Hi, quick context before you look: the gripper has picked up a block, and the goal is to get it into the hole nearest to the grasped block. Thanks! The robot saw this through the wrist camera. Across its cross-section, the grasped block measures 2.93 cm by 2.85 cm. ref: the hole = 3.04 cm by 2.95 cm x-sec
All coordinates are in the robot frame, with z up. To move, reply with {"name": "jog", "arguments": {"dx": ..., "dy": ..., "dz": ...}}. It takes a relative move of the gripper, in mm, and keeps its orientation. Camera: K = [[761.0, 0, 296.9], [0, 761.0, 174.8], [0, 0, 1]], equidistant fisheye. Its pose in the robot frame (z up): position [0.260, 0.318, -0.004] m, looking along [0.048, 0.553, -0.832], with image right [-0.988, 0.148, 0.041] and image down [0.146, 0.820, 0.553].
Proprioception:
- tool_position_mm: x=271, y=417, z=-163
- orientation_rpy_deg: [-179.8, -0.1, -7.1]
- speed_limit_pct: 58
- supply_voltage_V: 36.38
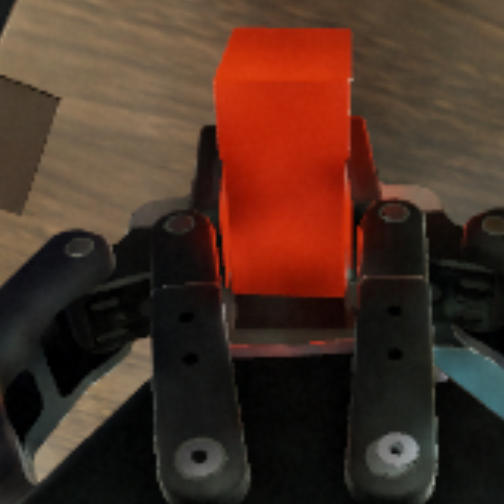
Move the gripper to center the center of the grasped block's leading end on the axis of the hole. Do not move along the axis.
{"name": "jog", "arguments": {"dx": 0, "dy": 0, "dz": 9}}
